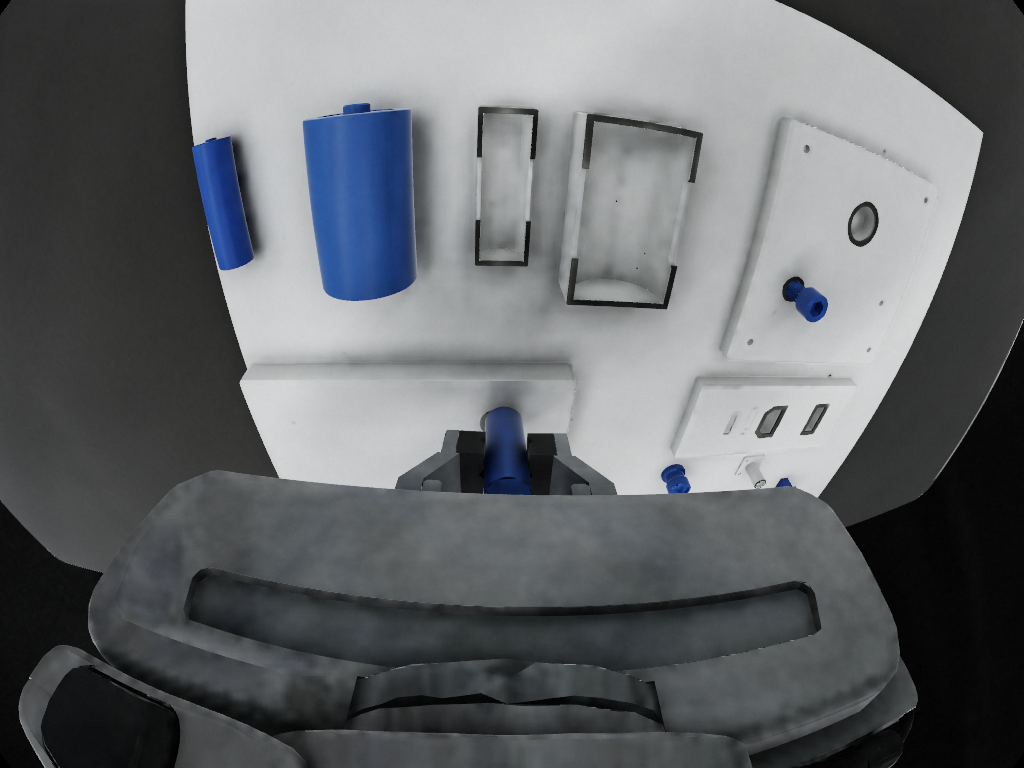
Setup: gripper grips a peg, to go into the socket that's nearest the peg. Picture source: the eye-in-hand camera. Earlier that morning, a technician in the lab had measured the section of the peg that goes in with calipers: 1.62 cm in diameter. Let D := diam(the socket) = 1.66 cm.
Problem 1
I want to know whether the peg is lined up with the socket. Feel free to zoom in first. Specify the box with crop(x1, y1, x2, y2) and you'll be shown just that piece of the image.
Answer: crop(400, 340, 610, 550)
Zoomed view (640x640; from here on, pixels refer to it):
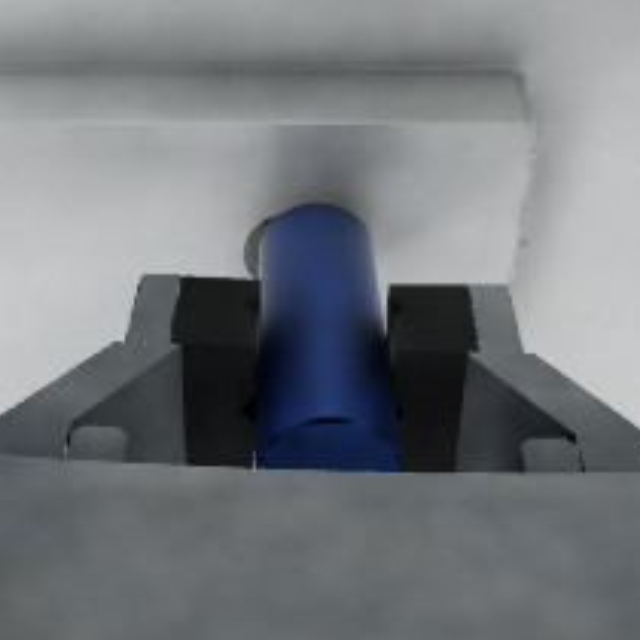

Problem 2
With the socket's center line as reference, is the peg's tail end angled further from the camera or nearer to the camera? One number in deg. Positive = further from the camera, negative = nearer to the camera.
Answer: -13

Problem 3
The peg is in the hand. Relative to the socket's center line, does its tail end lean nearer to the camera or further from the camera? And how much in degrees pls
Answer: nearer, 13°

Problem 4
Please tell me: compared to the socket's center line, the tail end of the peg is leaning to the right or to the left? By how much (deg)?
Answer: left, 1°

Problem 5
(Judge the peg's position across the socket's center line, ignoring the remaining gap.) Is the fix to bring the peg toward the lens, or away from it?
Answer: Away from the lens, 4.0 mm.

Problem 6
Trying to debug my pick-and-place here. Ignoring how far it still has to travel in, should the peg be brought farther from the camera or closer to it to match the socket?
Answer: Farther
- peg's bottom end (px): x=316, y=251
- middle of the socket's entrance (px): x=301, y=254
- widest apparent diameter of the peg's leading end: 115 px
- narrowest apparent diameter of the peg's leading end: 99 px
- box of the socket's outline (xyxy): [244, 210, 359, 295]
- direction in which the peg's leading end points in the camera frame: [-0.04, -0.42, 0.91]
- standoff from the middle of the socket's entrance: 4.0 mm
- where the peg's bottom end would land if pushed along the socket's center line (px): x=315, y=233
